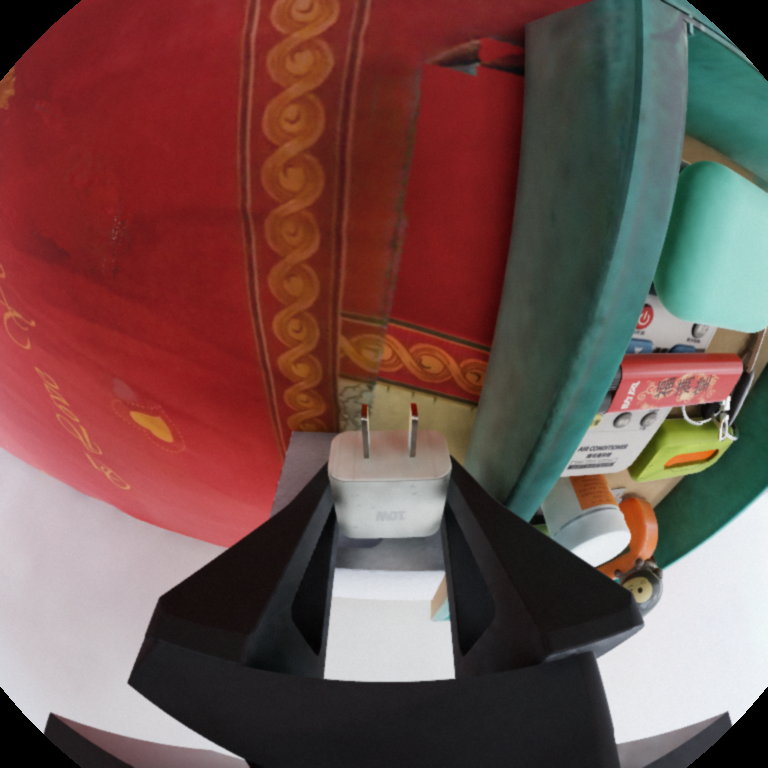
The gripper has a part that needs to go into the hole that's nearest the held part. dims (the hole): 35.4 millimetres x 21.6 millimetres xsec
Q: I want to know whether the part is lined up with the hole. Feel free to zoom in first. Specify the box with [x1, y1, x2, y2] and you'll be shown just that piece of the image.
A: [160, 280, 530, 650]
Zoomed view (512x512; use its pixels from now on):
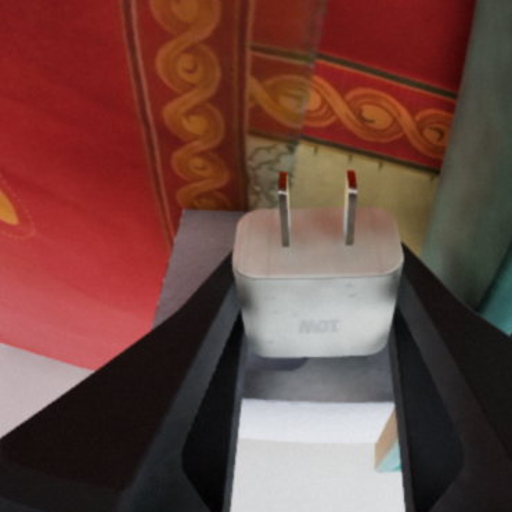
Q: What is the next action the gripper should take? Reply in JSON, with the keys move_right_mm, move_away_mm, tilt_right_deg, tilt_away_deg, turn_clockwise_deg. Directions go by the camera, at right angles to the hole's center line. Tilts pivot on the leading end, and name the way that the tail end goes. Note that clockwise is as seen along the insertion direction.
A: {"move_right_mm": -18.9, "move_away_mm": 4.1, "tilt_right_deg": -2, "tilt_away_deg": -9, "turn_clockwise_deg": 3}
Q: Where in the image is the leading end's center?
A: [317, 324]
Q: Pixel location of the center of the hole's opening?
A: [243, 331]
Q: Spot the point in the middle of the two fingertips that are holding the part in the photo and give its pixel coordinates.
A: [317, 265]
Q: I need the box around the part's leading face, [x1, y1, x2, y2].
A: [247, 291, 387, 359]
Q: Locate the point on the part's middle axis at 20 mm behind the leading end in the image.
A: [317, 272]
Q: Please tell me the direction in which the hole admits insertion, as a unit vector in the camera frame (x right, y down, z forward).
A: [0.02, 0.75, 0.66]
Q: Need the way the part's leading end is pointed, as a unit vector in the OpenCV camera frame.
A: [0.01, 0.84, 0.54]
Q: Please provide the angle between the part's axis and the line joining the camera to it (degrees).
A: 35 degrees
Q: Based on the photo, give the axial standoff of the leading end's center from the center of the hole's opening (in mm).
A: 5 mm
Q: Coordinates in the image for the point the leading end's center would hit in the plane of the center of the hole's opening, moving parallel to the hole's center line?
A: [317, 333]
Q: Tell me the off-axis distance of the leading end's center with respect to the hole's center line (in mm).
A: 19 mm
